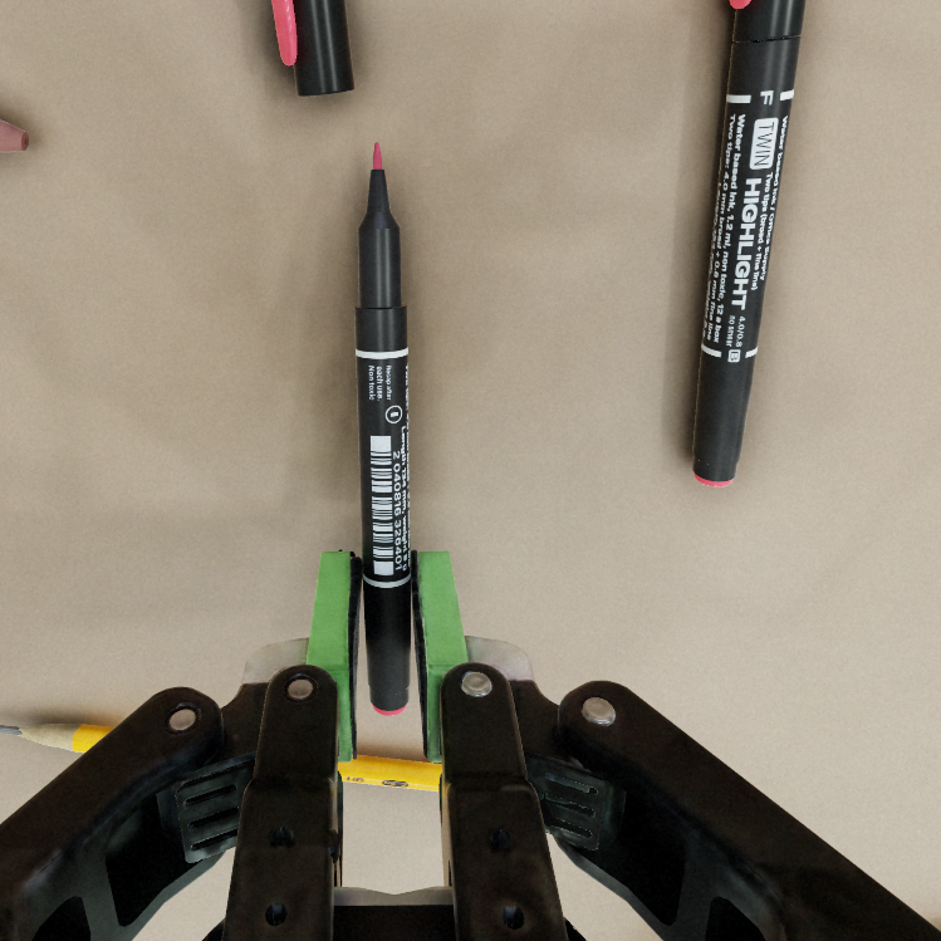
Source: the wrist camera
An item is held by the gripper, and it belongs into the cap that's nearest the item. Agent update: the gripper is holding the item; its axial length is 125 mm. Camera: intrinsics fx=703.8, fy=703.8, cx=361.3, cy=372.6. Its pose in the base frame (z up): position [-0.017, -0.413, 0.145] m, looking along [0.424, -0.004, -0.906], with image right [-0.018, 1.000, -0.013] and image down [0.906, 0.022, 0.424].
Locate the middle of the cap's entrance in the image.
(326, 92)

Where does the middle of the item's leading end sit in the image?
(377, 141)

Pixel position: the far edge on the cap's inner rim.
(326, 91)

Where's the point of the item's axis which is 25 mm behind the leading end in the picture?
(379, 272)

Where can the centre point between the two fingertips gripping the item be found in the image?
(387, 590)

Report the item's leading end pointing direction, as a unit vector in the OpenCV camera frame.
[-0.03, -0.97, -0.23]

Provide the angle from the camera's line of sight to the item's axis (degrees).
85

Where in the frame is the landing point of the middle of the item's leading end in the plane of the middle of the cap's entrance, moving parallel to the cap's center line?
(371, 87)

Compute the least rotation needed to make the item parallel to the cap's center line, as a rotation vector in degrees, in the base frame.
[-1, 12, 4]

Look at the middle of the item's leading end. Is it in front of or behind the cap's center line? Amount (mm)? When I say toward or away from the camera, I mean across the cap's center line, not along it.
Unclear from this view: probably between 3.0 mm in front and 12.0 mm behind. A closer look or another angle would help.

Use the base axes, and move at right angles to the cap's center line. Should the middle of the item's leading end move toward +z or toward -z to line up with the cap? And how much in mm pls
Unclear from this view: somewhere between 7.0 mm -z and 4.0 mm +z. I'd look again from closer, or from another side.

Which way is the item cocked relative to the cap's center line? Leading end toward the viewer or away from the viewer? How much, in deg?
12° away

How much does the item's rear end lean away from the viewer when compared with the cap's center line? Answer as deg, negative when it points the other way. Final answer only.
-12

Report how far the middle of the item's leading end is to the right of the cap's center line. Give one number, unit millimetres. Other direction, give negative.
8.6

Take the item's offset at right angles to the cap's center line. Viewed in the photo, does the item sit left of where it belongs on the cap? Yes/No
No

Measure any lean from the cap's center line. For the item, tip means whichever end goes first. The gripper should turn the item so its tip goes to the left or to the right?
So the tip goes to the left.

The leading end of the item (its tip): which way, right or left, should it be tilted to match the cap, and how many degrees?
Left, 5°

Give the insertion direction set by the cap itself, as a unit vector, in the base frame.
[-0.99, -0.12, 0.00]

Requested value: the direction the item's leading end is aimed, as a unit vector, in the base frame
[-0.98, -0.05, -0.21]

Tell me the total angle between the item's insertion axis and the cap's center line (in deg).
13
